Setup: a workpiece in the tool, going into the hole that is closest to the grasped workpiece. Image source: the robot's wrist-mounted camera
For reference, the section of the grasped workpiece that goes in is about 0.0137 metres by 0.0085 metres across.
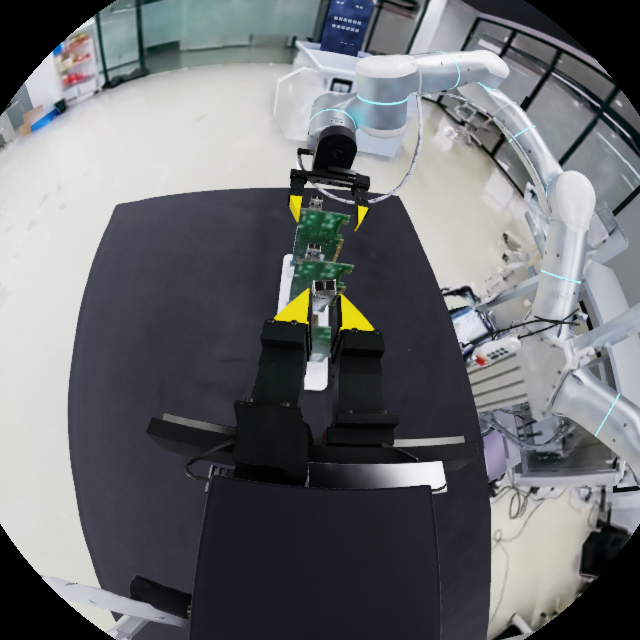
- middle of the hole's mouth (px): (310, 318)
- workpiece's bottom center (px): (319, 301)
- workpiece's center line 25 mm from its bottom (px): (321, 296)
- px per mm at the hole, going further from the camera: 1.0
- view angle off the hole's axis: 26 degrees
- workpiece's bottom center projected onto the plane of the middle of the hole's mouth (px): (313, 318)
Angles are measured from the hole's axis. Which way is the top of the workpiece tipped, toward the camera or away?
toward
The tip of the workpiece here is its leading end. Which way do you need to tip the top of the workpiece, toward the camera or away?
away
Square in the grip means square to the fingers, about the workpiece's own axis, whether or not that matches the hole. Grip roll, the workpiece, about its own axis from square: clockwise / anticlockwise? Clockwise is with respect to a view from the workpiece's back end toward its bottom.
anticlockwise
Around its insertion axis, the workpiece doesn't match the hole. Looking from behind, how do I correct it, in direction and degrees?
Clockwise by 7°
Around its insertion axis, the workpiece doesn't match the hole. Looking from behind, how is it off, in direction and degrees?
Counter-clockwise by 7°
